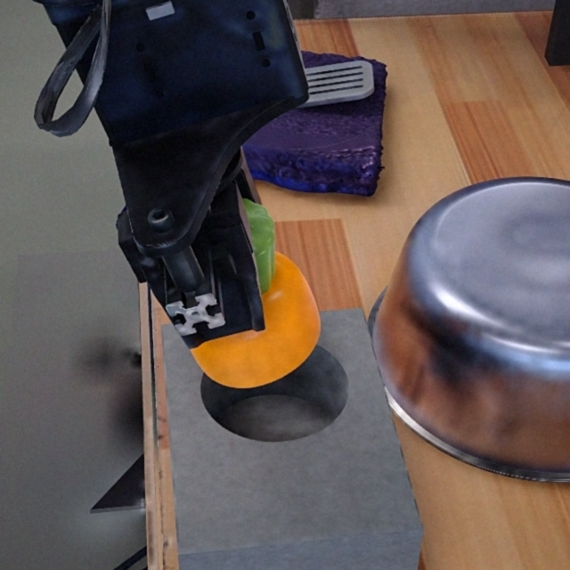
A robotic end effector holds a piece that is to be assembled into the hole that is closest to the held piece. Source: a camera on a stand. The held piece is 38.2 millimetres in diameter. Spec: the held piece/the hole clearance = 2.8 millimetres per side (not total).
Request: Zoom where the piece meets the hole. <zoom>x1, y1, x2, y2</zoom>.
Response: <zoom>20, 220, 370, 570</zoom>
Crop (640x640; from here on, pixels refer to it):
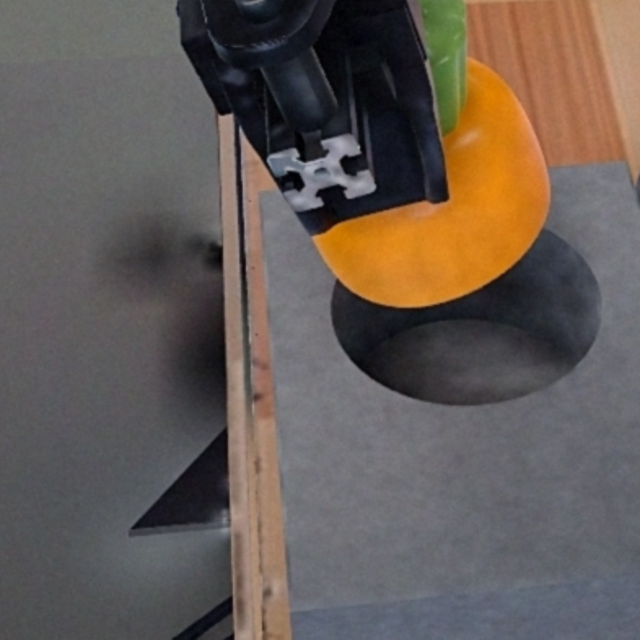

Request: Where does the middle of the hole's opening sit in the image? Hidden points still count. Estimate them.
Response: (466, 303)

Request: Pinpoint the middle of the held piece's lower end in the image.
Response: (437, 216)

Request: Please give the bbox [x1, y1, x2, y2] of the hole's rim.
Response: [331, 210, 602, 405]

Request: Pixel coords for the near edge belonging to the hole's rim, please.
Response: (467, 408)

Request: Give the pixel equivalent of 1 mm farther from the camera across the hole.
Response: 4.5

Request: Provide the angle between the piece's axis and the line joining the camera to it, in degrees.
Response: 43.7

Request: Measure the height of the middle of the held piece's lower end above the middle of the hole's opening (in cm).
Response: 1.43

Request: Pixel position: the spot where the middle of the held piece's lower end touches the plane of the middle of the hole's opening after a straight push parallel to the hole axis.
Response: (437, 279)

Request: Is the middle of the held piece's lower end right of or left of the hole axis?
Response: Left

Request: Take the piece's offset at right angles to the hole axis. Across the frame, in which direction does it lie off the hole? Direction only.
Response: left

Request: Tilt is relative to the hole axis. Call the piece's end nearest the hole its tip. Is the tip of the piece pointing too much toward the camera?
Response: No

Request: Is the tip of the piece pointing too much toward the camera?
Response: No

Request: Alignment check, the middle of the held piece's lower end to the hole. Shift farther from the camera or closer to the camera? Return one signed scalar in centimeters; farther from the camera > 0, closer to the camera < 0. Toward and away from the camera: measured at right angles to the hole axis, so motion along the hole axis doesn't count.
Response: -0.54

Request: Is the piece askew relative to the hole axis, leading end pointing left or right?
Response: Right

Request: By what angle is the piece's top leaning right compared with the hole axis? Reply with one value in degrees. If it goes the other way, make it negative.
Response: -15.8
